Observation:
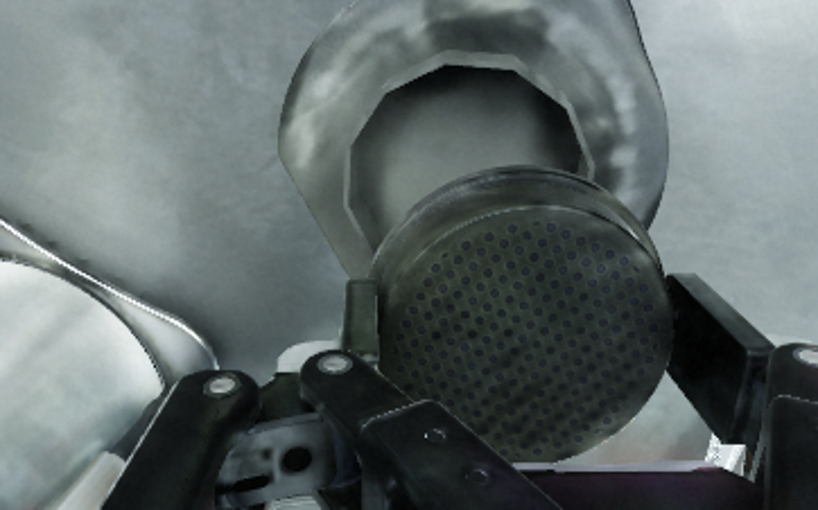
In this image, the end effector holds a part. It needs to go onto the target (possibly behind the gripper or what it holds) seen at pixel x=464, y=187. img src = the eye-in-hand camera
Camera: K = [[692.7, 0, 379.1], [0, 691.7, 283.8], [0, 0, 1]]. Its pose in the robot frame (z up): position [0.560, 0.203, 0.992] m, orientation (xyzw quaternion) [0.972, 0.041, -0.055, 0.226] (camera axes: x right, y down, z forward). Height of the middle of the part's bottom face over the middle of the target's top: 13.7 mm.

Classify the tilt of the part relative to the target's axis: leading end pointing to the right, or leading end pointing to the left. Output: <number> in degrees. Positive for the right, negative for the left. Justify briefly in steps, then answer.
Leading end at (510, 312)
10 mm back along its center line: (518, 330)
If it were straight, that would be at (512, 331)
The difference has a component of 6.3 px to the right
At about 4.32 px/mm, that's 6.3 / 4.32 = 1.5 mm
Its rear end leans asin(1.5 / 10) = 9° that way, so its leading end points to the left
So: -9
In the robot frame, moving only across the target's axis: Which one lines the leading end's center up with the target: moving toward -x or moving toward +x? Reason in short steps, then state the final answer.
Move to the right ≈ -10.2 mm, along [0.99, 0.16, 0.00]
Move further from the camera ≈ -28.6 mm, along [0.16, -0.99, 0.00]
x: -10.2 × 0.99 + -28.6 × 0.16 = -14.7 mm
So: -x
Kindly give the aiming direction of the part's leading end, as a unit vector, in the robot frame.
[-0.14, -0.05, -0.99]
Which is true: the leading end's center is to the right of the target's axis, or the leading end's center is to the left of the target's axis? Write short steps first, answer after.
Leading end at (510, 312), target at (464, 187)
Gap along the axis ≈ 13.7 mm
Pushed straight on, it lands at (508, 287)
Its miss has a component of 39.7 px to the right
Scale that way ≈ 3.91 px/mm
Offset = 39.7 / 3.91 = 10.2 mm
So: Right
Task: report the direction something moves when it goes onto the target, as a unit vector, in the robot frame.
[0.00, 0.00, -1.00]
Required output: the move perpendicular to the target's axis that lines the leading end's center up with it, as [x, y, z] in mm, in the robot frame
[-14.5, 26.6, 0.0]
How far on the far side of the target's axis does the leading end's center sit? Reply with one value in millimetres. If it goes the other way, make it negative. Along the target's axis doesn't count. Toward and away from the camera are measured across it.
+28.6
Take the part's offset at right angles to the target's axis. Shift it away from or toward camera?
Toward
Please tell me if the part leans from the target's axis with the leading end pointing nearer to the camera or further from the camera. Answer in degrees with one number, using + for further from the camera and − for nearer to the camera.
+1
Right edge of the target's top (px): (595, 179)
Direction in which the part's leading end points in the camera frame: [-0.02, -0.40, 0.92]
